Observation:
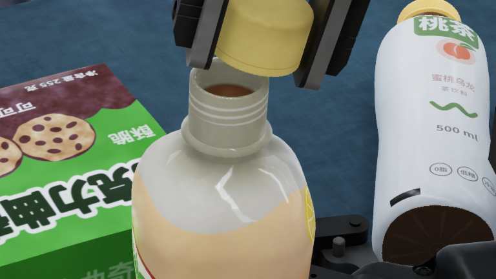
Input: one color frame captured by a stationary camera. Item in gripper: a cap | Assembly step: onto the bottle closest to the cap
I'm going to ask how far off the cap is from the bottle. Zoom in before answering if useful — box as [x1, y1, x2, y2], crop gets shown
[190, 0, 410, 220]
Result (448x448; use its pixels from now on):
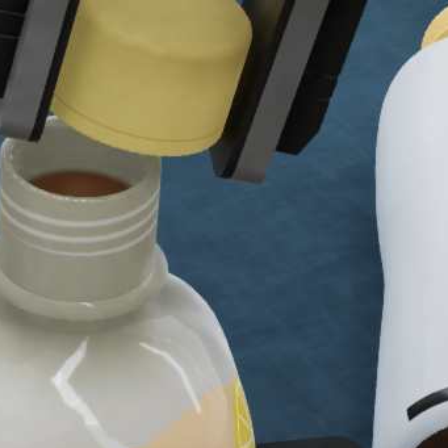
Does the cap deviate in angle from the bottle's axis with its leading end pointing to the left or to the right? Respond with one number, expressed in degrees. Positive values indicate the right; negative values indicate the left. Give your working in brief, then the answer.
Leading end at (129, 104)
10 mm back along its center line: (146, 50)
If it were straight, that would be at (132, 49)
The difference has a component of 13.8 px to the right
At about 6.41 px/mm, that's 13.8 / 6.41 = 2.2 mm
Its back end leans asin(2.2 / 10) = 13° that way, so its leading end points to the left
Answer: -13
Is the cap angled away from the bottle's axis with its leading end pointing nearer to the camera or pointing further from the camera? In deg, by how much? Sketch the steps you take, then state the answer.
Leading end at (129, 104)
10 mm back along its center line: (146, 50)
If it were straight, that would be at (132, 49)
The difference has a component of 1.8 px further from the camera
At about 3.26 px/mm, that's 1.8 / 3.26 = 0.6 mm
Its back end leans asin(0.6 / 10) = 3° that way, so its leading end points nearer to the camera
Answer: 3° nearer
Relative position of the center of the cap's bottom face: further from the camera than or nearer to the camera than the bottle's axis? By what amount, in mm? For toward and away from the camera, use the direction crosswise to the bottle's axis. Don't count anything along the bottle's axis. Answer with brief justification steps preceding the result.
Leading end at (129, 104), bottle at (80, 156)
Gap along the axis ≈ 8.5 mm
Pushed straight on, it lands at (126, 149)
Its miss has a component of 9.3 px further from the camera
Scale that way ≈ 3.38 px/mm
Offset = 9.3 / 3.38 = 2.8 mm
Answer: 2.8 mm further
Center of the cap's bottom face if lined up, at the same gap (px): (83, 111)
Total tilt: 13°
